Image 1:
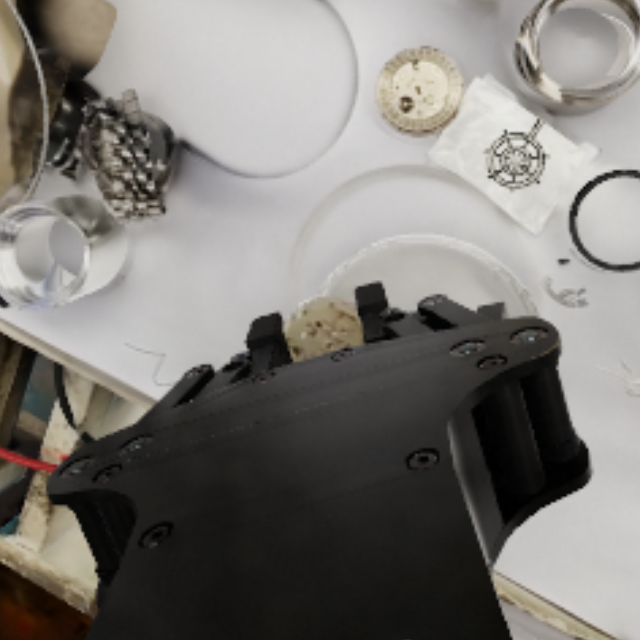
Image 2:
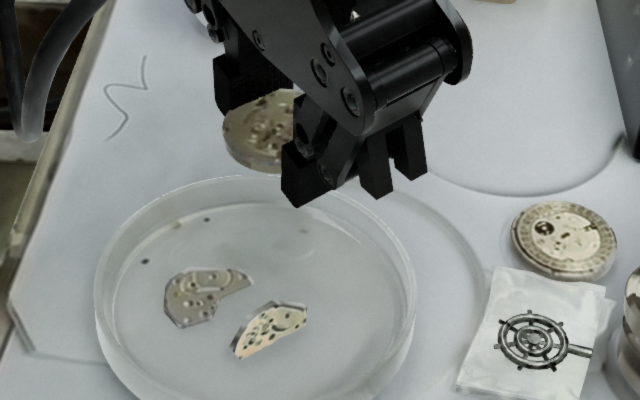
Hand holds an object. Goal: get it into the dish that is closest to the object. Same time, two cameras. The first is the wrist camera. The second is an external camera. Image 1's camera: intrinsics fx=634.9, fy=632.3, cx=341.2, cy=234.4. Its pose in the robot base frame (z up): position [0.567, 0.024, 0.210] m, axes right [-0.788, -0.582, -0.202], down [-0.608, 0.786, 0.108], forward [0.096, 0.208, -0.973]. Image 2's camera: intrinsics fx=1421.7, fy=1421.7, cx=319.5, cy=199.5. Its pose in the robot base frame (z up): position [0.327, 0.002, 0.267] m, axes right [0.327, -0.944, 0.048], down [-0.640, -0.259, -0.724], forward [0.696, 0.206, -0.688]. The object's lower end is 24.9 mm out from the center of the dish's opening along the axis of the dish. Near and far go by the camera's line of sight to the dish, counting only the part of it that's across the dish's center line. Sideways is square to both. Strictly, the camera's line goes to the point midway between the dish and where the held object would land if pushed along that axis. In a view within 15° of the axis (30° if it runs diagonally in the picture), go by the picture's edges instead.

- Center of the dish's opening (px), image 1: [419, 360]
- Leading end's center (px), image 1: [329, 342]
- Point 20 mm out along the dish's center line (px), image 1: [413, 382]
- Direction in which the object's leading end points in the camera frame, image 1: [0.18, -0.18, 0.97]
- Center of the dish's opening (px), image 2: [256, 282]
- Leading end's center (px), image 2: [279, 134]
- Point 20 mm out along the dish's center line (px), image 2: [258, 222]
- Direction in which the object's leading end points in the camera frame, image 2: [0.01, 0.69, 0.72]
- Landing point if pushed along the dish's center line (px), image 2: [276, 209]
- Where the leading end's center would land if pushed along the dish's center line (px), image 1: [347, 320]
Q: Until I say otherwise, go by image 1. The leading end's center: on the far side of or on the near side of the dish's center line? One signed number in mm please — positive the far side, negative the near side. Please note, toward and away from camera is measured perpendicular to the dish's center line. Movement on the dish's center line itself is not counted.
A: -0.4
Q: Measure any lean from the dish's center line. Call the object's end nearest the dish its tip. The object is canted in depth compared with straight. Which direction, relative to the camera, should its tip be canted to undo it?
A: Away from the camera
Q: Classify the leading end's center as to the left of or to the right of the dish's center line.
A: Left
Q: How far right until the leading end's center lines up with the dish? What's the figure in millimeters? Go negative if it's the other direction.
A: +25.3
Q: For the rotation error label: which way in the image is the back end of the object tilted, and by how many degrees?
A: Right, 3°
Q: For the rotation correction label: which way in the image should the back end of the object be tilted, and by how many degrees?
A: Left, 3°
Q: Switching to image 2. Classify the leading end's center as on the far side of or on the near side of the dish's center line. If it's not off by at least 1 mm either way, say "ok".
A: Far side
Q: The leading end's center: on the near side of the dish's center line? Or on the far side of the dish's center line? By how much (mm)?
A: 24.9 mm to the far side
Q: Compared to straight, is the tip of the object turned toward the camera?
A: No
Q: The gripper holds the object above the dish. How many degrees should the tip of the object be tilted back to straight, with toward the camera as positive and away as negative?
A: +3°
